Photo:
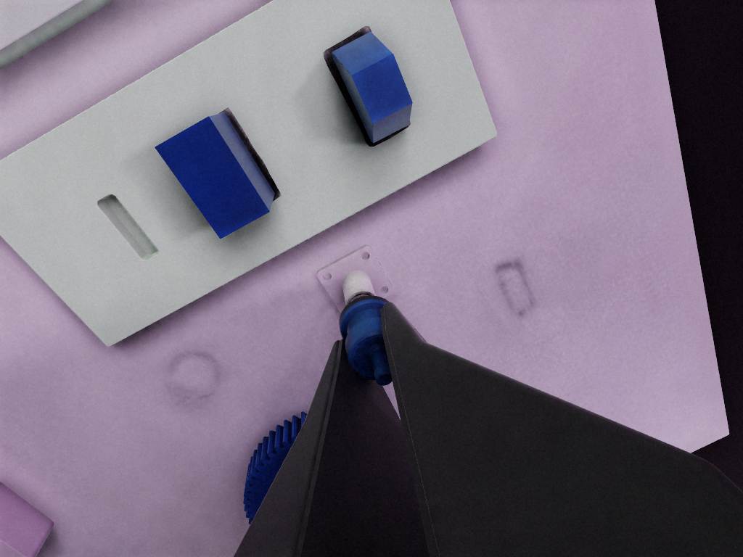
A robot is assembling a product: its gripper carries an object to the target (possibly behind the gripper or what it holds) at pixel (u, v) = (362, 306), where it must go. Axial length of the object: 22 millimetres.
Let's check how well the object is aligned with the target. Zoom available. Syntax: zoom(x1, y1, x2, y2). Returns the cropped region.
zoom(300, 250, 450, 400)
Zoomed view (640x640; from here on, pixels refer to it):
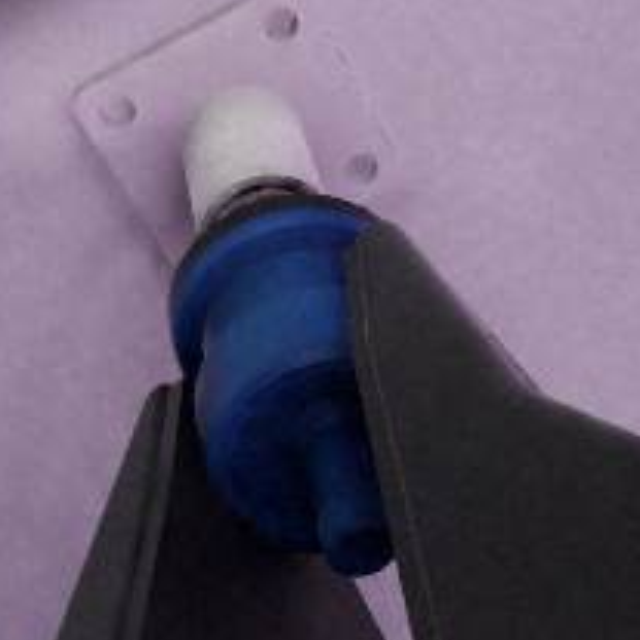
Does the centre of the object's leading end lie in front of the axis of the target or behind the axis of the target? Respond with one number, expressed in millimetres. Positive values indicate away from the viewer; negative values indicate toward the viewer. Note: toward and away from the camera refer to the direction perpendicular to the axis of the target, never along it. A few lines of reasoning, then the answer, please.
Leading end at (290, 296), target at (268, 240)
Gap along the axis ≈ 7.0 mm
Pushed straight on, it lands at (275, 241)
Its miss has a component of 3.2 px away from the viewer
Scale that way ≈ 14.51 px/mm
Offset = 3.2 / 14.51 = 0.2 mm
=> 0.2
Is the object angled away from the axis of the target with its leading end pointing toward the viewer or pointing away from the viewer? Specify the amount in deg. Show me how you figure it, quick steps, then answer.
If it were straight, the object would be seen about 30° from end-on
It's seen about 35° from end-on
Its back end leans 35 - 30 = 5° away from the viewer, so its leading end points toward the viewer
=> 5° toward
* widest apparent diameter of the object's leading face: 249 px
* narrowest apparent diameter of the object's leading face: 205 px
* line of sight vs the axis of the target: 28°
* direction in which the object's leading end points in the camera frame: [-0.16, -0.47, 0.87]
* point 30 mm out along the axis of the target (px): (347, 531)
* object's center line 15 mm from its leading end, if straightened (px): (330, 439)
